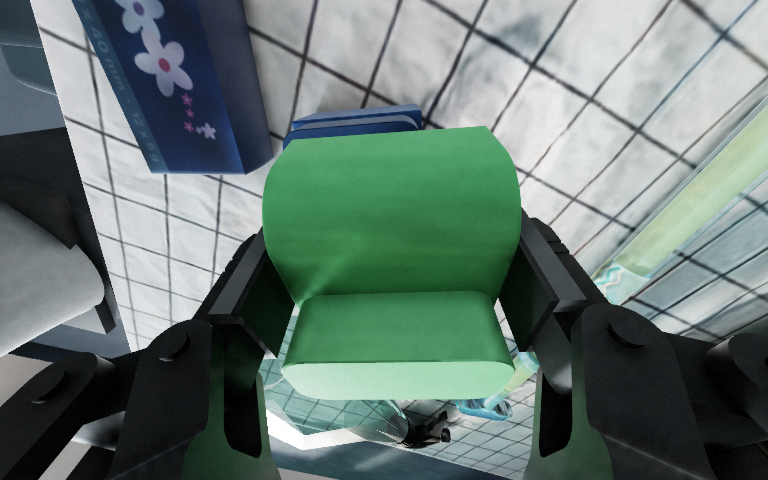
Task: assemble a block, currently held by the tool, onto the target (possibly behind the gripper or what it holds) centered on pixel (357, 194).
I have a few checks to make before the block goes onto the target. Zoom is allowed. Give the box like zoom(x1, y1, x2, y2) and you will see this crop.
zoom(260, 70, 640, 450)
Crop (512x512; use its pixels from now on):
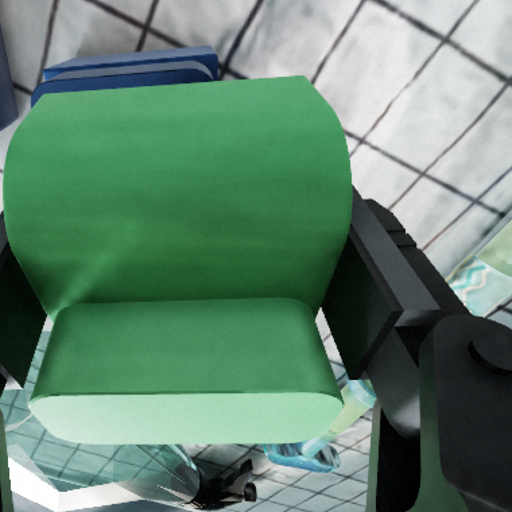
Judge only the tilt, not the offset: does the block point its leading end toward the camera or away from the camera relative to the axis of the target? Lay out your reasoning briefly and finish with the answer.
Leading end at (177, 192)
50 mm back along its center line: (179, 350)
If it were straight, that would be at (169, 322)
The difference has a component of 29.0 px away from the camera
At about 3.83 px/mm, that's 29.0 / 3.83 = 7.6 mm
Its tail end leans asin(7.6 / 50) = 9° that way, so its leading end points toward the camera
=> Toward
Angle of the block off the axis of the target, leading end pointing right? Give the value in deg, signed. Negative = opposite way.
-4
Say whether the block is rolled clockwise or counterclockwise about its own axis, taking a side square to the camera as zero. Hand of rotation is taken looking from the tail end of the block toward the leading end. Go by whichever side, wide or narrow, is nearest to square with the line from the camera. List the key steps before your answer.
Across its leading end, its midline runs from (74, 197) to (285, 186)
Square to the camera, that would run from (73, 193) to (284, 190)
So it's rolled about 3° counterclockwise
=> Counterclockwise
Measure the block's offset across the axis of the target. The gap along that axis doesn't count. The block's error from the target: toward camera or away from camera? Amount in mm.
Toward camera, 4.2 mm.
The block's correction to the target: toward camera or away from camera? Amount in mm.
Away from camera, 4.2 mm.
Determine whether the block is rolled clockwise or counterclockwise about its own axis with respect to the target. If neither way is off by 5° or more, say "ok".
ok
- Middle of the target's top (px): (131, 167)
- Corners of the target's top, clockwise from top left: (21, 81), (219, 65), (219, 236), (68, 242)
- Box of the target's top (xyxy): [21, 65, 219, 242]
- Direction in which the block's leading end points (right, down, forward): [0.02, -0.67, 0.74]
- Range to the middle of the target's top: 11.9 cm
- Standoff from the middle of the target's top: 19.2 mm
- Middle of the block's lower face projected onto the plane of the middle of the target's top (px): (179, 167)
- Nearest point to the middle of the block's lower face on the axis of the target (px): (122, 192)
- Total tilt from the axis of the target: 10°
